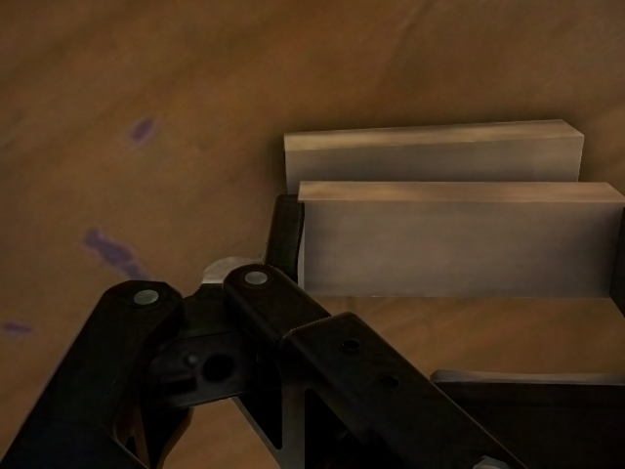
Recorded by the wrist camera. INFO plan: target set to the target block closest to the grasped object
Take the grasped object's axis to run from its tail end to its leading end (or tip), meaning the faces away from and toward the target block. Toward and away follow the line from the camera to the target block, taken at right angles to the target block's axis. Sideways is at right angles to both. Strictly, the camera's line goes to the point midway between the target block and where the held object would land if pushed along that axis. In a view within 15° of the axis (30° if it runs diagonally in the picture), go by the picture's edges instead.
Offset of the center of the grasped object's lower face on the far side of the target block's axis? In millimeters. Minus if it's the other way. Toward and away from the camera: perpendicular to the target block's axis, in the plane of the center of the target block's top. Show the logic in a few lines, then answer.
Leading end at (448, 227), target block at (433, 188)
Gap along the axis ≈ 6.4 mm
Pushed straight on, it lands at (442, 217)
Its miss has a component of 29.4 px to the far side
Scale that way ≈ 3.45 px/mm
Offset = 29.4 / 3.45 = 8.5 mm
=> +8.5

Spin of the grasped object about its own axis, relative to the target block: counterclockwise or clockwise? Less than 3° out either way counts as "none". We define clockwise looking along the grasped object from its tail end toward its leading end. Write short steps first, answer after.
Across its leading end, its midline runs from (299, 226) to (599, 228)
Matched to the target block, that would run from (300, 230) to (599, 224)
So it's rolled about 2° clockwise
=> none

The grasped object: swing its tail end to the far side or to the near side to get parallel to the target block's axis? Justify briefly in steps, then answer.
If it were straight, the grasped object would be seen about 29° from end-on
It's seen about 24° from end-on
Its tail end leans 29 - 24 = 5° to the near side, so its leading end points to the far side
=> Far side

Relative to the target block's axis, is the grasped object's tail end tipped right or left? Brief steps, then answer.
Leading end at (448, 227)
10 mm back along its center line: (456, 243)
If it were straight, that would be at (459, 245)
The difference has a component of 1.6 px left
At about 4.25 px/mm, that's 1.6 / 4.25 = 0.4 mm
Its tail end leans asin(0.4 / 10) = 2° that way, so its leading end points right
=> Left

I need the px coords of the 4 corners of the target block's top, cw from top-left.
(282, 148), (586, 134), (572, 225), (287, 240)

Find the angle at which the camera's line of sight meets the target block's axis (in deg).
26°

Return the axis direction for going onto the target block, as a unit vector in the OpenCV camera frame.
[-0.06, -0.44, 0.90]

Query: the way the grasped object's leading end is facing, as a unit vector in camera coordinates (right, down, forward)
[0.02, -0.38, 0.93]
